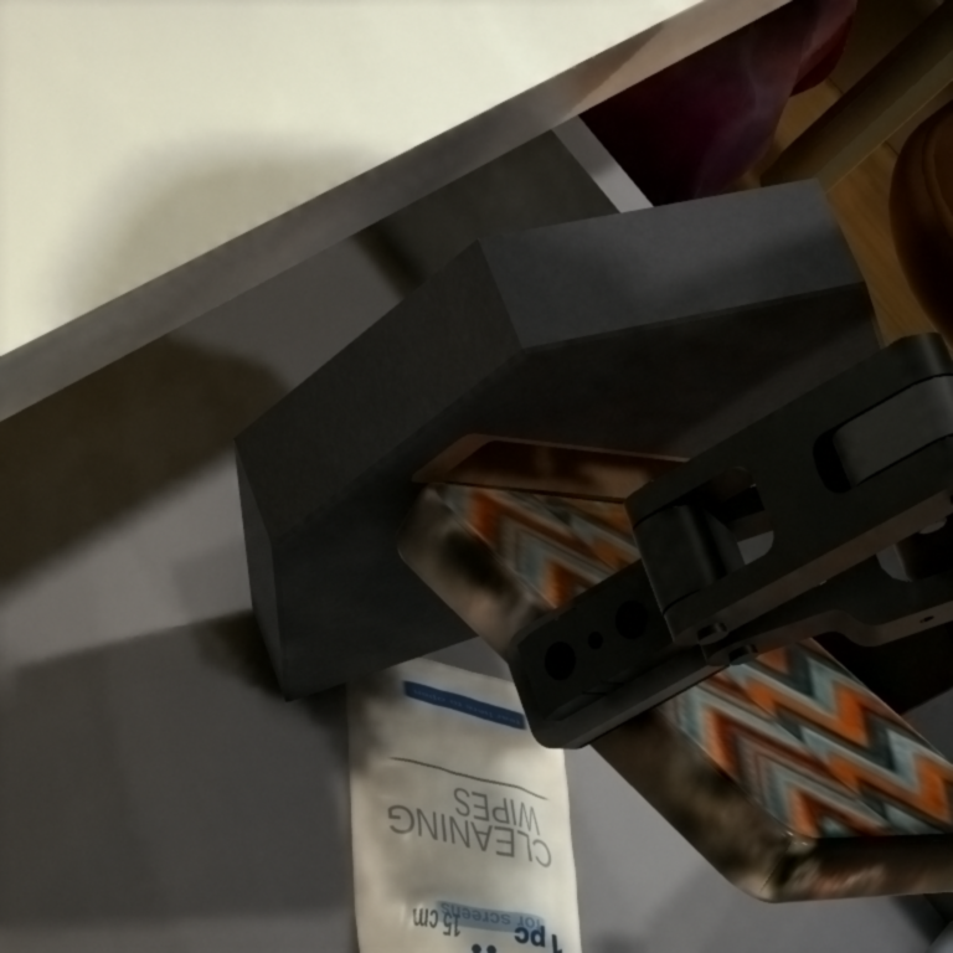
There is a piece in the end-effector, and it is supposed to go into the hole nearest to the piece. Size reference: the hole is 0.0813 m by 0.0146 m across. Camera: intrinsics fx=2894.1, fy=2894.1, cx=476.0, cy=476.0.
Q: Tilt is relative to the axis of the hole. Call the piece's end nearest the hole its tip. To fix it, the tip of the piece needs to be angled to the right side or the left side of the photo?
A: It needs to be angled to the right side.
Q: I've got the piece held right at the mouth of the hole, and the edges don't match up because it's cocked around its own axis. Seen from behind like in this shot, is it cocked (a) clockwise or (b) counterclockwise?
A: a
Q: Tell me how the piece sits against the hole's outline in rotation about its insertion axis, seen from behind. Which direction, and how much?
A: Clockwise, 2 degrees
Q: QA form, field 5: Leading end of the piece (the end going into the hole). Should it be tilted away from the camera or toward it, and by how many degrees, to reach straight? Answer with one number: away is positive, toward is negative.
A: -14°
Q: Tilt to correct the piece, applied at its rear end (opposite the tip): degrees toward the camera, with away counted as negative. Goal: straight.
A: -14°
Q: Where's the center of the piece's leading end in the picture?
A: [529, 521]
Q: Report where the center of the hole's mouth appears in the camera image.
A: [603, 474]
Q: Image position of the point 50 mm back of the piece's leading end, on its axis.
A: [697, 678]
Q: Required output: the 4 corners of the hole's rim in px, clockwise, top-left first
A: [437, 479], [490, 439], [754, 470], [703, 505]
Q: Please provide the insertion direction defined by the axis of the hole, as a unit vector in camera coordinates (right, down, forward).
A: [-0.34, -0.86, 0.38]
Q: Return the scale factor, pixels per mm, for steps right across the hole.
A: 5.2
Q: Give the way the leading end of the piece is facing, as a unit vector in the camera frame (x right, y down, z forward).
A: [-0.61, -0.57, 0.55]
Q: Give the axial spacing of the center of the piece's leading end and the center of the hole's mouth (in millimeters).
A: 3.5 mm
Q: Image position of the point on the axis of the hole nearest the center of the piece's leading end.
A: [609, 490]
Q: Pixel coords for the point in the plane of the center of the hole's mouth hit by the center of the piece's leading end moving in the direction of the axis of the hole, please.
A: [522, 505]
